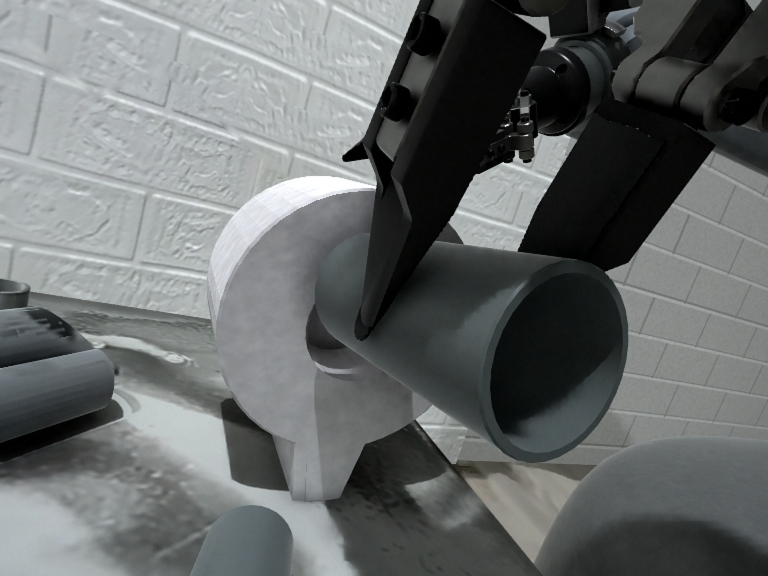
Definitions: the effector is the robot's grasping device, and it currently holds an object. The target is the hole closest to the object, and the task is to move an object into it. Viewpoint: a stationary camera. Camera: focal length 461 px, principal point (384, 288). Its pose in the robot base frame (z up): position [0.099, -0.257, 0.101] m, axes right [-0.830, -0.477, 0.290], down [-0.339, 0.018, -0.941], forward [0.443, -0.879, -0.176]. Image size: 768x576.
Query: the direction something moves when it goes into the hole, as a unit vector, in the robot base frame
[0.81, -0.59, 0.00]
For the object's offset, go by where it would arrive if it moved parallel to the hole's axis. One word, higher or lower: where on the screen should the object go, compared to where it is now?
lower
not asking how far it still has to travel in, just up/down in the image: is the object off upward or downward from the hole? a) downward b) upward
b
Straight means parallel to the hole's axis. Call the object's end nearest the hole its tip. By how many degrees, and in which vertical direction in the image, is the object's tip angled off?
6° down
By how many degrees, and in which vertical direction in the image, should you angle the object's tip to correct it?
6° up
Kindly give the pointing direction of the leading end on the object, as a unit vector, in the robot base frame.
[0.83, -0.54, -0.14]
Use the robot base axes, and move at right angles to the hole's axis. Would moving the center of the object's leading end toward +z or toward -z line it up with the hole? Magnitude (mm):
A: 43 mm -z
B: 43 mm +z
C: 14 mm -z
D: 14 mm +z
C
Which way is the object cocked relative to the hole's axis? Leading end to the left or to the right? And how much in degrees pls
left, 5°
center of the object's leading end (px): (369, 290)
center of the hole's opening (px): (362, 328)
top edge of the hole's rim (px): (361, 273)
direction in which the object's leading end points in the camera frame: [-0.47, -0.16, 0.87]
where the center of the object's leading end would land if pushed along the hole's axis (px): (360, 283)
